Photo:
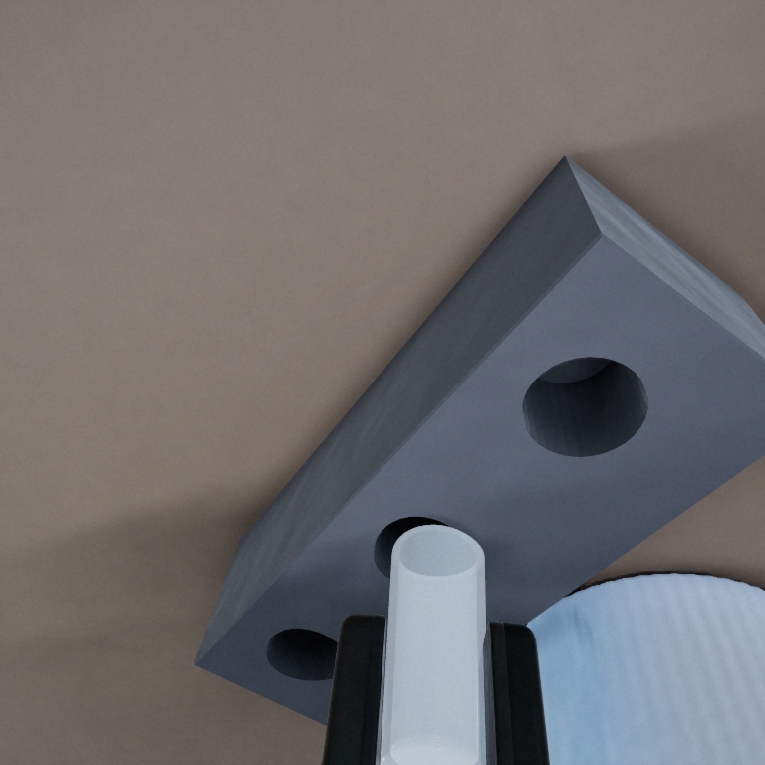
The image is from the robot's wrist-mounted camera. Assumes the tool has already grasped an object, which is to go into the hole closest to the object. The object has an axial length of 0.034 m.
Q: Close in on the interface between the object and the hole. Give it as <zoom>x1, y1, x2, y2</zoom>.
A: <zoom>220, 355, 630, 765</zoom>
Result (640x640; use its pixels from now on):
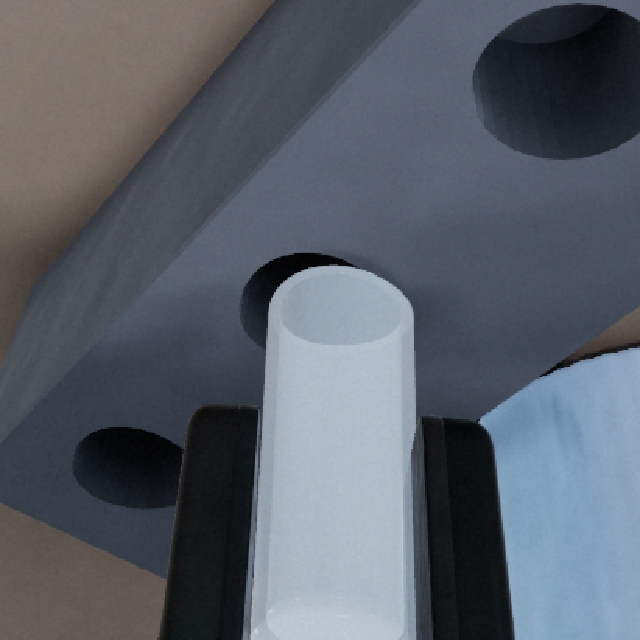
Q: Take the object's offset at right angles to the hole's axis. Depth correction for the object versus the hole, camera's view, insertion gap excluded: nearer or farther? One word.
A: farther
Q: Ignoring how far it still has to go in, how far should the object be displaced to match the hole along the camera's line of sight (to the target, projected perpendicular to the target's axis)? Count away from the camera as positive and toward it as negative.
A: +3 mm
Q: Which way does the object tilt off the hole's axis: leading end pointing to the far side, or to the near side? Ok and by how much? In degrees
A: near side, 7°
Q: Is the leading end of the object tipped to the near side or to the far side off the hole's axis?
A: near side
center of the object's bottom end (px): (339, 310)
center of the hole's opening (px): (315, 311)
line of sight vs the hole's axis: 48°
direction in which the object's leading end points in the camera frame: [0.08, -0.64, 0.76]
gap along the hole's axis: 2 mm
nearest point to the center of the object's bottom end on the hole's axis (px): (314, 324)
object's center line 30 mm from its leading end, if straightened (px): (328, 577)
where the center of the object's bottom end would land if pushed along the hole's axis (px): (339, 297)
